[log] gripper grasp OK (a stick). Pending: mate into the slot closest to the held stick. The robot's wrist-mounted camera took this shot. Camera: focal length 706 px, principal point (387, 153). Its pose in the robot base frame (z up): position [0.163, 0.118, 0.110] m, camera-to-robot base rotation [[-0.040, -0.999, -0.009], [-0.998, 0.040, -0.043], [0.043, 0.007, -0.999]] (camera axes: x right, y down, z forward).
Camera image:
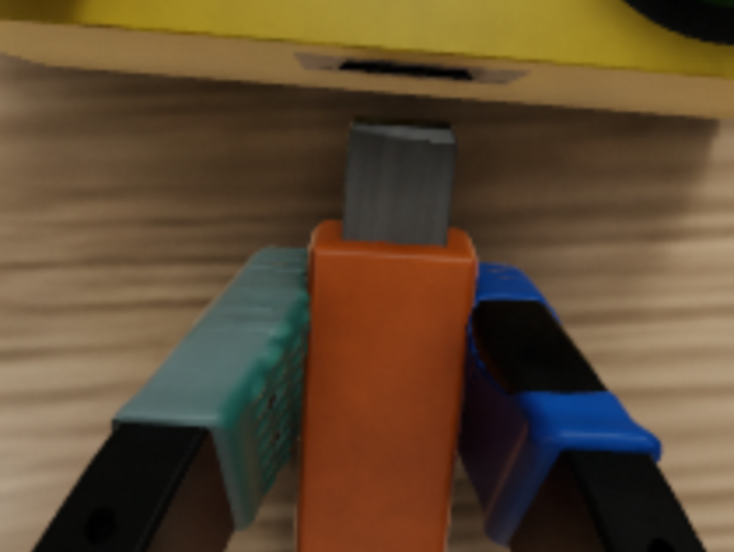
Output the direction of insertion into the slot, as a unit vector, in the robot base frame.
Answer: [0.99, -0.11, 0.00]
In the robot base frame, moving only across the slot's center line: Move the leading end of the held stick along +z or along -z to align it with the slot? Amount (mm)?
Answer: Unclear from this view: somewhere between 6 mm -z and 7 mm +z. I'd look again from closer, or from another side.
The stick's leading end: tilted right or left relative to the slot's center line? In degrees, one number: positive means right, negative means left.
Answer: 0
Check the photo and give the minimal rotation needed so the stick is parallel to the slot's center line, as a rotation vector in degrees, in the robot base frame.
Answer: [2, 14, -1]
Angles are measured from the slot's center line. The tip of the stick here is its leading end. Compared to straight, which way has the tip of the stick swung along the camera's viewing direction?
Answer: Toward the camera
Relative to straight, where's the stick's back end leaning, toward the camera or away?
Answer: It's leaning away from the camera.
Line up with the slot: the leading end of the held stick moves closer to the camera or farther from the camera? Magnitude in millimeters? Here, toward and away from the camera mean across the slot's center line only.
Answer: Hard to tell from this view: probably between 15 mm closer and 0 mm. A closer look or another angle would help.
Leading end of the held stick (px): (402, 121)
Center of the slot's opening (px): (408, 70)
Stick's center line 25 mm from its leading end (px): (387, 317)
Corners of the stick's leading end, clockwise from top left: (350, 112), (454, 120), (459, 130), (347, 122)
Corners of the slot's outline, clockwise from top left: (340, 60), (481, 71), (469, 79), (342, 69)
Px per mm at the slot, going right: 9.1
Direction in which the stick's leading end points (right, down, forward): [0.07, -0.96, -0.25]
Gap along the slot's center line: 5 mm
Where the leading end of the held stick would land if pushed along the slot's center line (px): (406, 74)
